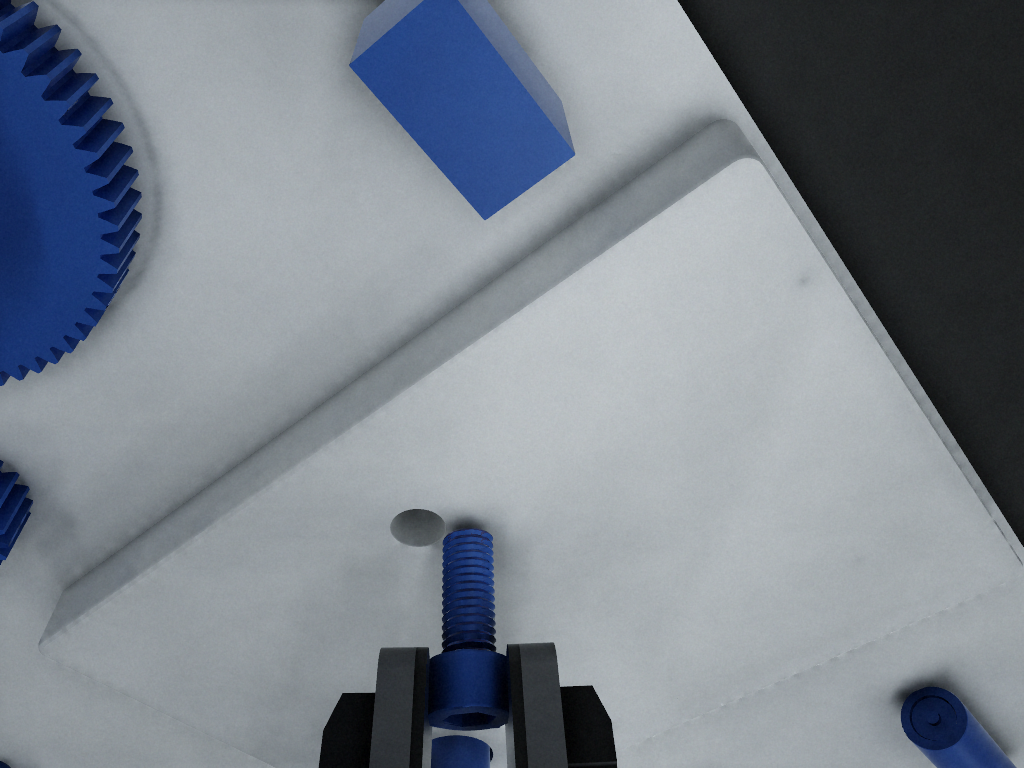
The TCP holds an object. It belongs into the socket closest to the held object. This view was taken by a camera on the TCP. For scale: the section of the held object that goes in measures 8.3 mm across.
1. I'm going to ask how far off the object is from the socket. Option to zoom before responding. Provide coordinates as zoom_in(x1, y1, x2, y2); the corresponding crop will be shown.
zoom_in(310, 420, 600, 710)
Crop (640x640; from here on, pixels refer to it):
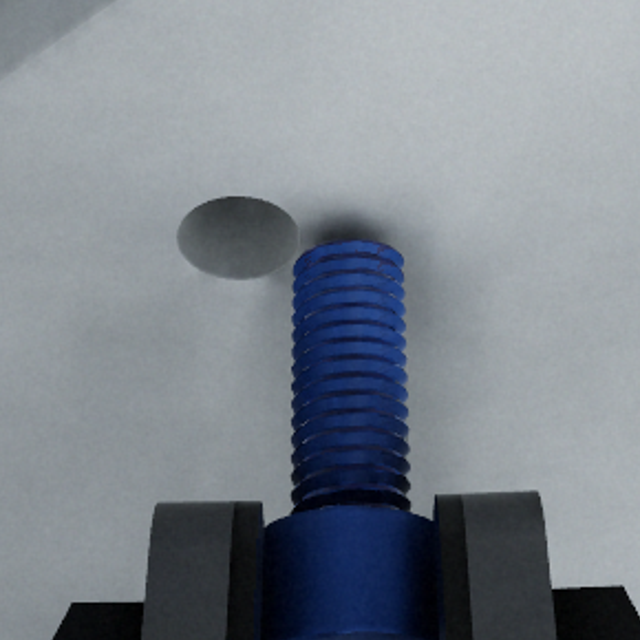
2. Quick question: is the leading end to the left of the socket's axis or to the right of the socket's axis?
right
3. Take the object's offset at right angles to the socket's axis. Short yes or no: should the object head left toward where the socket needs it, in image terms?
Yes
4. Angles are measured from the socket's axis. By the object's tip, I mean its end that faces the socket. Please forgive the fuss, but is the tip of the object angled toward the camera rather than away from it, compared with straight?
Yes
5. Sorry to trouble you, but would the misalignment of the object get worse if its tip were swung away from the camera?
No
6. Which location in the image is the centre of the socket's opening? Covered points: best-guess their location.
[238, 240]
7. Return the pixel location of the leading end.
[348, 260]
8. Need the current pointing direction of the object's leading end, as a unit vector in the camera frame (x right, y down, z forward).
[-0.03, -0.80, 0.59]
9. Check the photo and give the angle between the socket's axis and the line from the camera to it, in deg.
48
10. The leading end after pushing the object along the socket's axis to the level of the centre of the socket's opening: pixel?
[348, 236]
